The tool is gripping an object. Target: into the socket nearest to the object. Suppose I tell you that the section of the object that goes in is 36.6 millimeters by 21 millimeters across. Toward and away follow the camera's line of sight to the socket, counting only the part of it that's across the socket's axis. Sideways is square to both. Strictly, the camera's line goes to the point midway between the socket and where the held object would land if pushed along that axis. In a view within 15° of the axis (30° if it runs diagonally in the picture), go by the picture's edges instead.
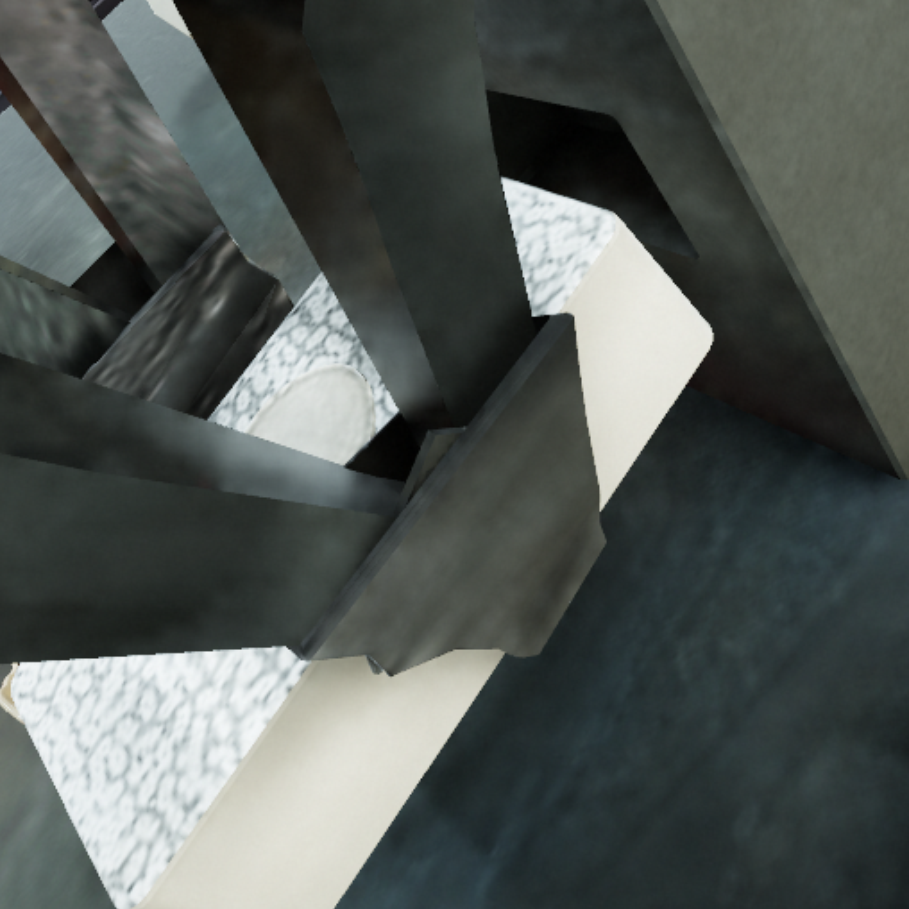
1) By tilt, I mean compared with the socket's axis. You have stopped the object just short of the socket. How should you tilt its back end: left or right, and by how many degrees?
Left, 4.5°
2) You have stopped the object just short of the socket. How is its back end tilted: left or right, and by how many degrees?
Right, 4.5°
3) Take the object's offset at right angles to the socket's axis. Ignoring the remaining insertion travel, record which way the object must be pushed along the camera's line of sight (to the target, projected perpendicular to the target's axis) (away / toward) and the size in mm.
Away, 8 mm
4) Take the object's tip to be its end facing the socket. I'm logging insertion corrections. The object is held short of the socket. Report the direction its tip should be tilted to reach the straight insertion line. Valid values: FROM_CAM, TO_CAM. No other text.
FROM_CAM
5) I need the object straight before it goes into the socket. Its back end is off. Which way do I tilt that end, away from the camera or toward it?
Toward the camera.
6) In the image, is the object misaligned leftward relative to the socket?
No
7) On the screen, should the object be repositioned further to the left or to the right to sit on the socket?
It should be repositioned further to the left.
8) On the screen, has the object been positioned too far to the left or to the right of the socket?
It has been positioned too far to the right.
